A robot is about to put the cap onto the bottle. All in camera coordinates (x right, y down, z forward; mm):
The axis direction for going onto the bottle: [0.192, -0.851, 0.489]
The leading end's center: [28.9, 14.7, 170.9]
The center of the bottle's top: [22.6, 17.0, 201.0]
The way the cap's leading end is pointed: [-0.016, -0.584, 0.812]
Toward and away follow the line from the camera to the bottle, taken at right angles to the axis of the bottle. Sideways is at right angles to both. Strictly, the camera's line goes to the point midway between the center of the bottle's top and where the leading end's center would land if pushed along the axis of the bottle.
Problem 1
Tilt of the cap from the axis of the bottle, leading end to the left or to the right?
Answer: Left
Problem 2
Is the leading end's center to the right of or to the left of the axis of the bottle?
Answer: Right
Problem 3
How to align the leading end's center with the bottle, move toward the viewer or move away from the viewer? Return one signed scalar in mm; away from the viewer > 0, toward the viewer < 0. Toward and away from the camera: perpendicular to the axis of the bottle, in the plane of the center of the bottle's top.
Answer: +26.7
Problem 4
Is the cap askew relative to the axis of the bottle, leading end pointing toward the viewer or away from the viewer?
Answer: Away
